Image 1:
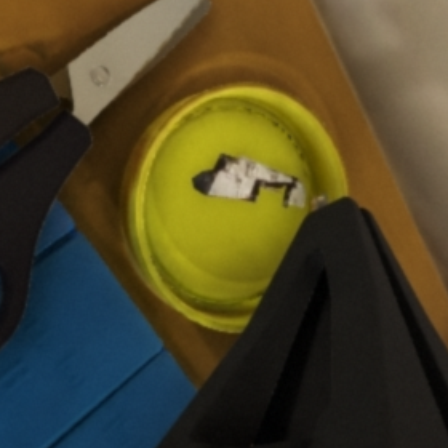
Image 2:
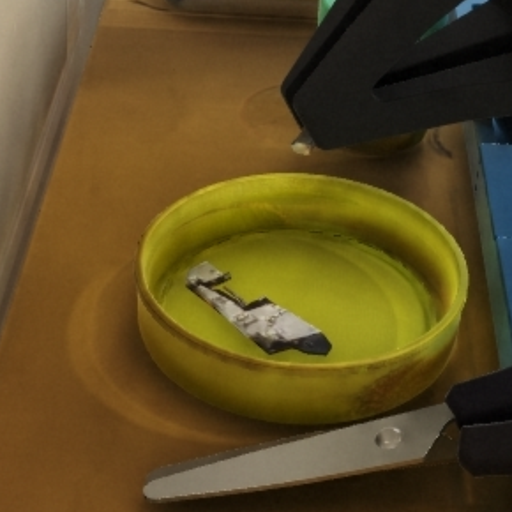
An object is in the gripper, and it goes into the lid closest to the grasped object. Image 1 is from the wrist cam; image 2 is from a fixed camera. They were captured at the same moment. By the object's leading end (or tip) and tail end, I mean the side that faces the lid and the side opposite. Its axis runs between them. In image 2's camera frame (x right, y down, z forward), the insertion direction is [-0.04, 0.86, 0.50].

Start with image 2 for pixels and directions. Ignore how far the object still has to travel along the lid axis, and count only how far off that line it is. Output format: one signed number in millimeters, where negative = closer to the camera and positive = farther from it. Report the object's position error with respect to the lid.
-1
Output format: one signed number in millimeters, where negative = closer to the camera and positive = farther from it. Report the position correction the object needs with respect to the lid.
1
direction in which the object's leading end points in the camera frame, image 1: [-0.58, -0.10, 0.81]
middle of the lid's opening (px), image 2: (301, 260)
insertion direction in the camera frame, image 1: [-0.58, -0.09, 0.81]
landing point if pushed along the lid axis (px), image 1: (255, 204)
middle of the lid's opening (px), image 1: (255, 209)
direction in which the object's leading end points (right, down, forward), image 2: [-0.05, 0.87, 0.49]
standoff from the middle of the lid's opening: 30 mm
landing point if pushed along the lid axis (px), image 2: (298, 264)
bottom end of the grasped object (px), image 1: (317, 211)
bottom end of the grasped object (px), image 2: (305, 146)
